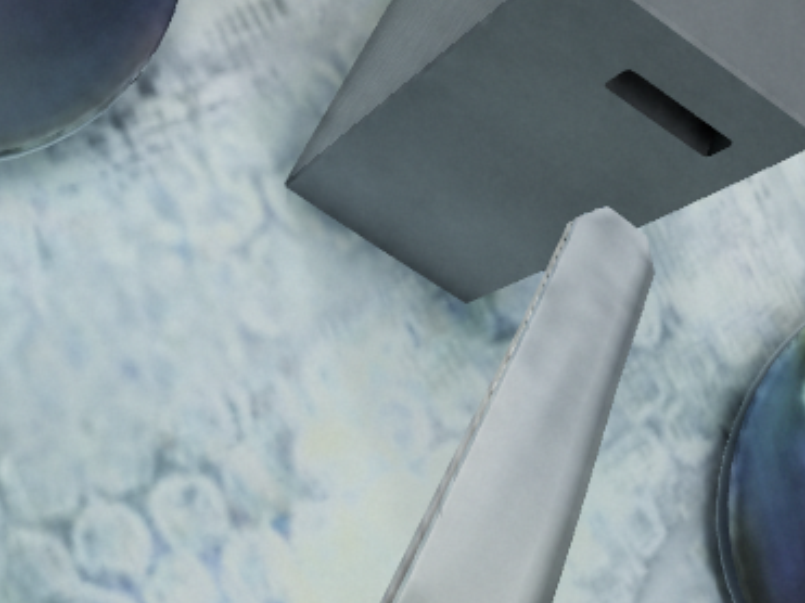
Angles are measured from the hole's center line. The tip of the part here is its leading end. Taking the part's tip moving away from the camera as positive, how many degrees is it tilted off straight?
12°
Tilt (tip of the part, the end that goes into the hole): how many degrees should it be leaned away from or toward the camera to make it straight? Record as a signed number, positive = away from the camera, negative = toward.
-12°
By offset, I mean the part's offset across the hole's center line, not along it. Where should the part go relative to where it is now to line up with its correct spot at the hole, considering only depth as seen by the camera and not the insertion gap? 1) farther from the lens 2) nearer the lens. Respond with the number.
1
